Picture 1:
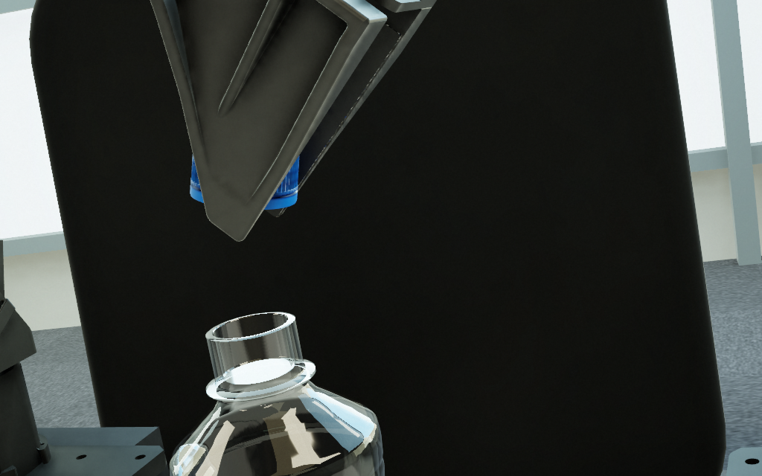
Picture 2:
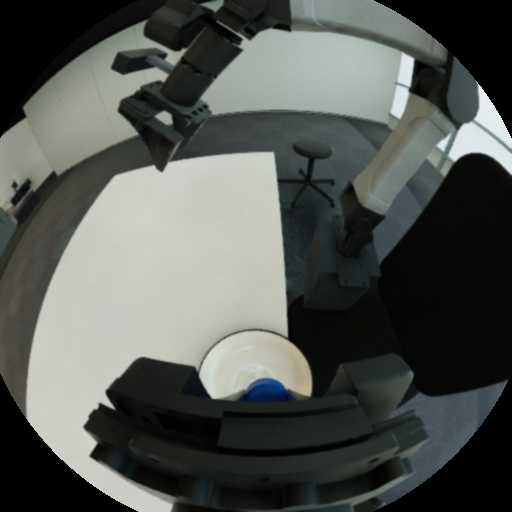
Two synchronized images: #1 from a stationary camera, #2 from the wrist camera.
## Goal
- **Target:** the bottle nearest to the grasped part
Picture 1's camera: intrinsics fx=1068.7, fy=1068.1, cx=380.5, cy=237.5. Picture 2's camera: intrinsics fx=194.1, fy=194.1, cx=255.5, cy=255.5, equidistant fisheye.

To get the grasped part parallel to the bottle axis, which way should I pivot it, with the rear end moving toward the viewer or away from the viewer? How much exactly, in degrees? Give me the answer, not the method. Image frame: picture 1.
away, 5°
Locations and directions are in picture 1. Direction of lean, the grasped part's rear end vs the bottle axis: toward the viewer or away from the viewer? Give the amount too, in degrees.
toward, 5°
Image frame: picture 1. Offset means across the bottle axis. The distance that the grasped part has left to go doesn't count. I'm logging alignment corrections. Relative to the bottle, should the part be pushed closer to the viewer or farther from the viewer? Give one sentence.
It should be pushed closer to the viewer.
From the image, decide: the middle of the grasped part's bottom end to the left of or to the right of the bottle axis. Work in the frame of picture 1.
right
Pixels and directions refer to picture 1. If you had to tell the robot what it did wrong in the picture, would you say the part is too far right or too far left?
I'd say it's too far right.
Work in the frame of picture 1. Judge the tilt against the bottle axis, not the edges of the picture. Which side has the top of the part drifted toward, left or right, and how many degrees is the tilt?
Right, 14°
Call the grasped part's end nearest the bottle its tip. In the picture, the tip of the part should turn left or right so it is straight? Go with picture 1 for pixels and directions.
right
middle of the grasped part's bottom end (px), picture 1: (243, 197)
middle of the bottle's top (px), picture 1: (250, 325)
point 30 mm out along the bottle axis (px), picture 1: (230, 226)
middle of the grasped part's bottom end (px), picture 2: (266, 396)
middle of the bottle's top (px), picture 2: (248, 392)
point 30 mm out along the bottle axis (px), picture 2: (244, 396)
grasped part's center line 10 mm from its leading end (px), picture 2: (266, 400)
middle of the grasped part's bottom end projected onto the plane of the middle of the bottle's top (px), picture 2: (266, 391)
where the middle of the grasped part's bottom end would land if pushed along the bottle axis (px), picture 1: (265, 308)
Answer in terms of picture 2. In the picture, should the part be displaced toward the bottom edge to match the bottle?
Yes
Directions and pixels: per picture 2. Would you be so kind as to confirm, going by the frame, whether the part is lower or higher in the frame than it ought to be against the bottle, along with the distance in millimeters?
Higher, 1.0 mm
